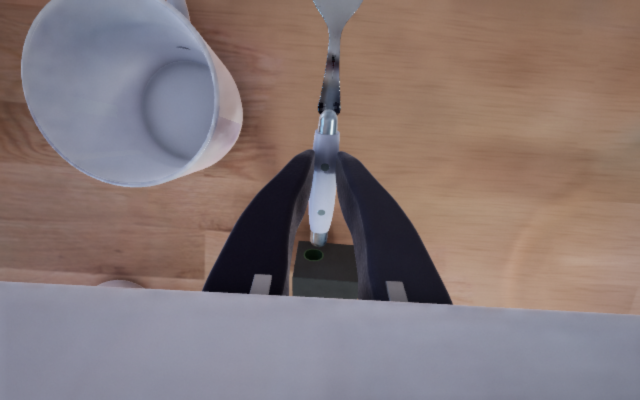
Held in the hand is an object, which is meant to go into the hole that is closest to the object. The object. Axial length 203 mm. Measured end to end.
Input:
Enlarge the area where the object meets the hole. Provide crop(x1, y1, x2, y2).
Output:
crop(280, 190, 380, 290)
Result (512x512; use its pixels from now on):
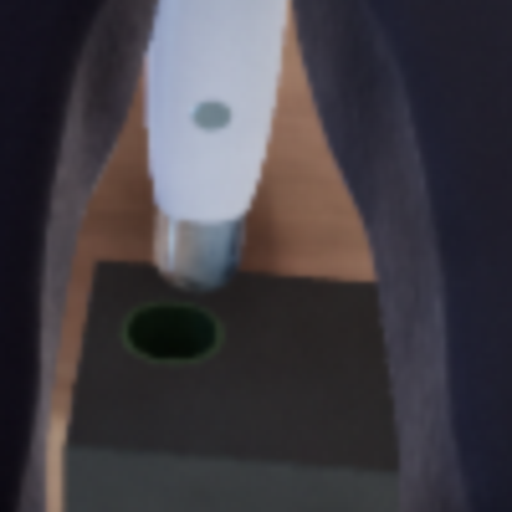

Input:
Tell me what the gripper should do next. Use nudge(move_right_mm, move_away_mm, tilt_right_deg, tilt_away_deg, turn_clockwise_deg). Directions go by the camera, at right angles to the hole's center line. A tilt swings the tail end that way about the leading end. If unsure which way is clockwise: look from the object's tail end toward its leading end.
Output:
nudge(-3.0, -0.1, 0, 1, 0)

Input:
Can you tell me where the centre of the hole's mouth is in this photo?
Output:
x=172, y=332

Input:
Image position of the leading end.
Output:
x=196, y=283

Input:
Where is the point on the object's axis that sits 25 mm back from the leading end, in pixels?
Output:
x=205, y=159

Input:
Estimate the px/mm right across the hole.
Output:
6.5

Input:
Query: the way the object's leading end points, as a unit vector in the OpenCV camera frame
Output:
[-0.06, 0.79, 0.60]

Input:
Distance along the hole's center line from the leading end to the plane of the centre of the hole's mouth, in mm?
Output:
11 mm

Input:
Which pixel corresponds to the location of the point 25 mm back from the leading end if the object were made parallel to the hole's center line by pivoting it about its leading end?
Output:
x=206, y=157

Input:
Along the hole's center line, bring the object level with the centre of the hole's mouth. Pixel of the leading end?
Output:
x=191, y=333

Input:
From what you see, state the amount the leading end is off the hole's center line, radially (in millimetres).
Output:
3
